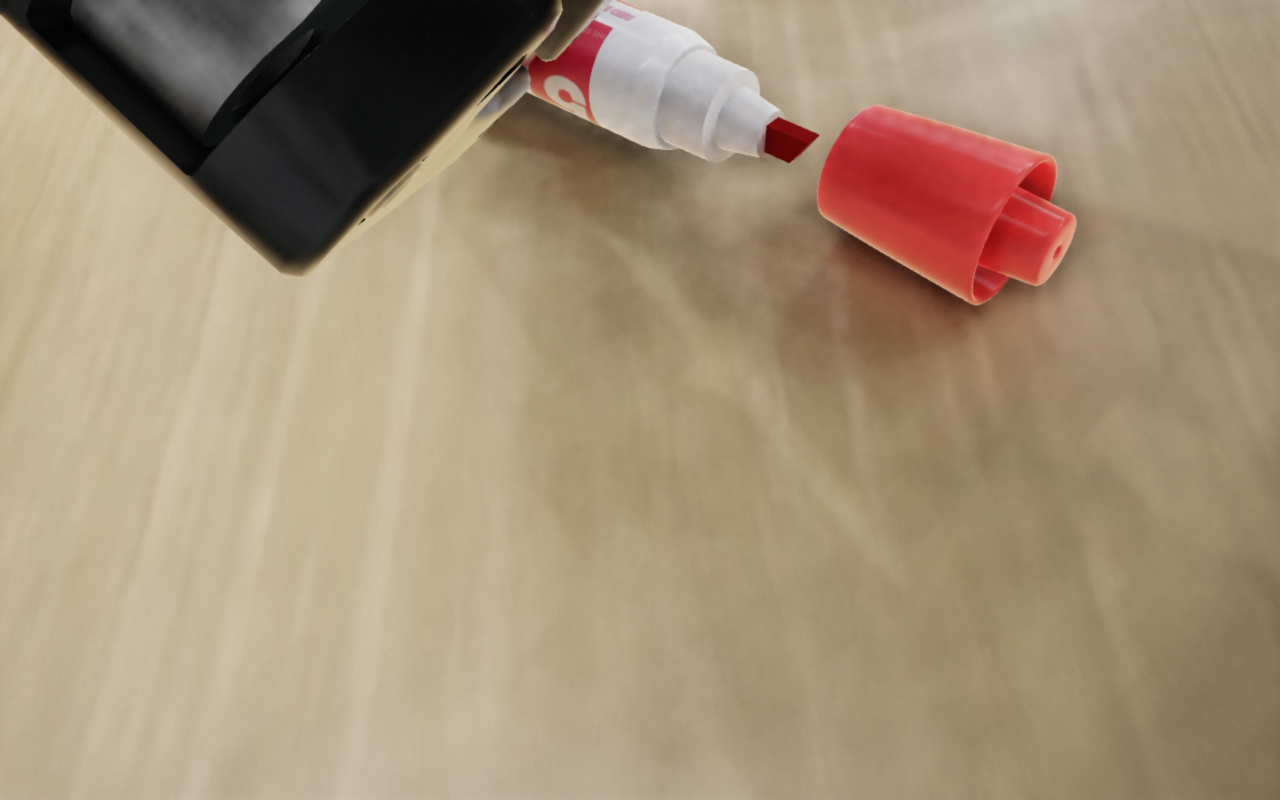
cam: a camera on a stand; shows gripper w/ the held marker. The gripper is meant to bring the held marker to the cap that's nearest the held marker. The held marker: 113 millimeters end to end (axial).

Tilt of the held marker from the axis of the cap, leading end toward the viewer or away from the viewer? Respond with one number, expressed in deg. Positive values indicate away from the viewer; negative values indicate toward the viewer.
1

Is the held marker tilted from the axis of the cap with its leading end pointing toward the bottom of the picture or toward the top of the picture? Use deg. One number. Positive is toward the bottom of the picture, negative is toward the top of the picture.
0

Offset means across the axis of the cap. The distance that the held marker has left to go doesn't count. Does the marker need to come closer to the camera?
No.
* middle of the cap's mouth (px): (853,162)
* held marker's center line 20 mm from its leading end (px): (690,93)
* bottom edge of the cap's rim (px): (829,213)
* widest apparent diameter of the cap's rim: 113 px
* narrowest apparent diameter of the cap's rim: 44 px
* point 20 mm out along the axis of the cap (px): (729,108)
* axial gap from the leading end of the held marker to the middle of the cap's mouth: 4.6 mm
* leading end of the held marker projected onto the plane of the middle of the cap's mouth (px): (843,160)
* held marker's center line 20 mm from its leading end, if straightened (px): (692,94)
